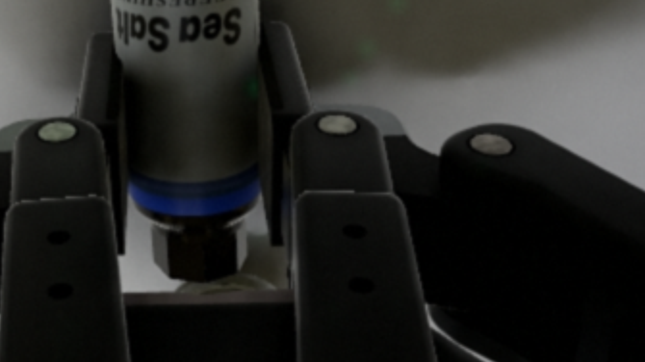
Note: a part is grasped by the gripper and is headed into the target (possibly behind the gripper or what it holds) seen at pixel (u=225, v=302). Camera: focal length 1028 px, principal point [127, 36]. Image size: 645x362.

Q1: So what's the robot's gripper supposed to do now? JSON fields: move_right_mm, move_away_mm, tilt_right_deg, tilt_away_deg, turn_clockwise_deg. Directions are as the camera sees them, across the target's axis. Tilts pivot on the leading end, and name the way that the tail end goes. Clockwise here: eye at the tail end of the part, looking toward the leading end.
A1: {"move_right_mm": 4.1, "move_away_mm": -1.8, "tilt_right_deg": 0, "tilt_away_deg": 0, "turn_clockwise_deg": 0}
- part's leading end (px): [200, 257]
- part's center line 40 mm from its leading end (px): [187, 45]
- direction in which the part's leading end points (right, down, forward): [0.08, 0.94, 0.33]
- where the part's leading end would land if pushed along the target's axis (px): [202, 297]
